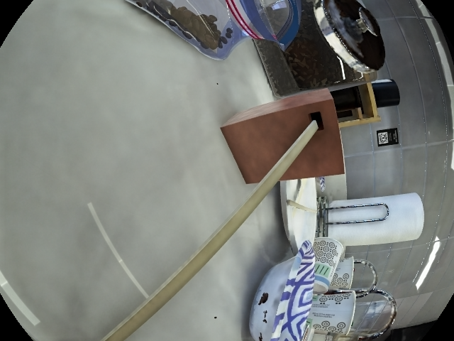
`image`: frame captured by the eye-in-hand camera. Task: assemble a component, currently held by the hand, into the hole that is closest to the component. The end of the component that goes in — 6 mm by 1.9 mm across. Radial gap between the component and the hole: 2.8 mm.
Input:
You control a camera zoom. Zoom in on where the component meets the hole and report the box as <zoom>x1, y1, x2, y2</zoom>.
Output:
<zoom>270, 70, 370, 170</zoom>
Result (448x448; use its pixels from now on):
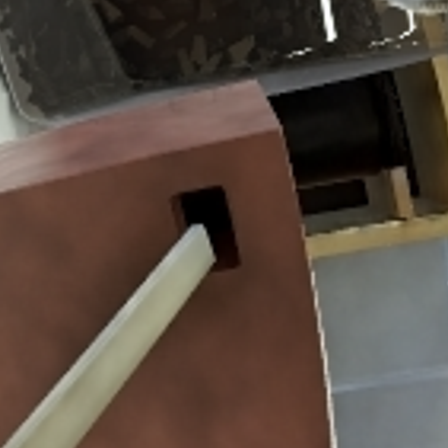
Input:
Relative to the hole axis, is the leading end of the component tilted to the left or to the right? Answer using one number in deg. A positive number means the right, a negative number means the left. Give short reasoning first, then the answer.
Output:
Leading end at [203, 243]
30 mm back along its center line: [111, 377]
If it were straight, that would be at [204, 355]
The difference has a component of 95.5 px to the left
At about 9.84 px/mm, that's 95.5 / 9.84 = 9.7 mm
Its tail end leans asin(9.7 / 30) = 19° that way, so its leading end points to the right
Answer: 19
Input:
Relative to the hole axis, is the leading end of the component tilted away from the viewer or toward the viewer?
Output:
Toward
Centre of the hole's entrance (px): [206, 231]
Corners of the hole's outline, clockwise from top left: [168, 195], [222, 184], [242, 267], [189, 276]
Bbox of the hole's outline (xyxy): [168, 184, 242, 276]
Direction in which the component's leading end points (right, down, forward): [0.64, -0.62, 0.44]
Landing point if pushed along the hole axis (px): [203, 234]
